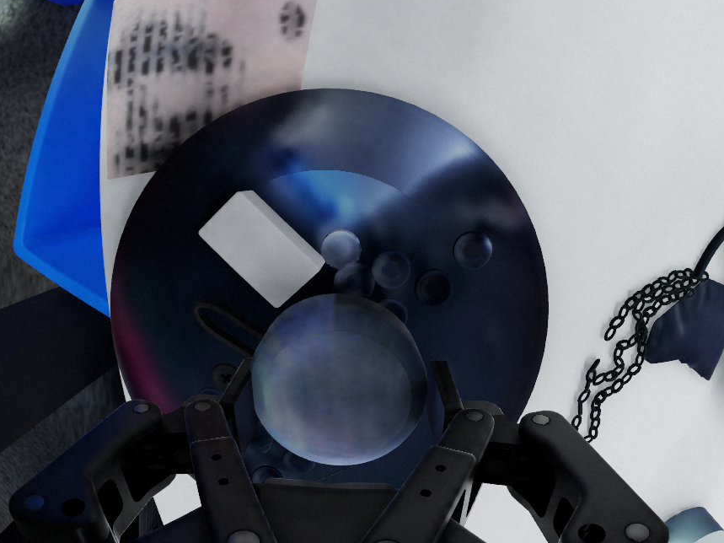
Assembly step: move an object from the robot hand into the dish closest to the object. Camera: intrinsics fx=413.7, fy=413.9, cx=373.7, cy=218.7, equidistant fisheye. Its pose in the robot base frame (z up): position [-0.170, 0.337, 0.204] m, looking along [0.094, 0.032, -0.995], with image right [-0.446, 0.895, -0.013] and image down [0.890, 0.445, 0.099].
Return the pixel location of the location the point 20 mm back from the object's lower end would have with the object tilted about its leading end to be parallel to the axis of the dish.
(333, 395)
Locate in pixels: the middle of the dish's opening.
(314, 355)
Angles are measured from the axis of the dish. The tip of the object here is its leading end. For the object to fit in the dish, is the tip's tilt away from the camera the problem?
Yes
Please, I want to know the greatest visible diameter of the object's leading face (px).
162 px
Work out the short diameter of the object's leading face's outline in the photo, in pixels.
143 px
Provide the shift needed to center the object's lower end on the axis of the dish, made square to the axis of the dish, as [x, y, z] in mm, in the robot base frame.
[16.1, -9.4, 0.0]
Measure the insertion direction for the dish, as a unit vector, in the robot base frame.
[0.00, 0.00, -1.00]
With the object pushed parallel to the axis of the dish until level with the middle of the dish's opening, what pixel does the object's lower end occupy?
(345, 337)
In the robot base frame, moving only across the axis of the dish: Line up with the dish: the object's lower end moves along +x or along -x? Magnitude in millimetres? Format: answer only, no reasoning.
+x, 16 mm
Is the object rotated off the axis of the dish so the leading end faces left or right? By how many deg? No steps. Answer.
Left, 1°
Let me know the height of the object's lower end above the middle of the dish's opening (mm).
37 mm
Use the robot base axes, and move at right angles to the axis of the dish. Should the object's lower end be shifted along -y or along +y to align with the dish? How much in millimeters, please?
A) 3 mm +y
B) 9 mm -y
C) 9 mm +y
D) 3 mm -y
B
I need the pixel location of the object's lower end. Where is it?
(338, 371)
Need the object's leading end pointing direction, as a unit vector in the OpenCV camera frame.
[-0.02, -0.07, 1.00]
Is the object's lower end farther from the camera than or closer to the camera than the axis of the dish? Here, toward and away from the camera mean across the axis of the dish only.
Closer
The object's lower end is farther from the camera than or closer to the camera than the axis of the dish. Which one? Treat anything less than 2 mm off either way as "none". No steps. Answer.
Closer
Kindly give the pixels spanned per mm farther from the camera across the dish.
1.8
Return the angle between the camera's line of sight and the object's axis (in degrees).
26°
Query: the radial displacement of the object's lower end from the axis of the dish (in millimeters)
19 mm
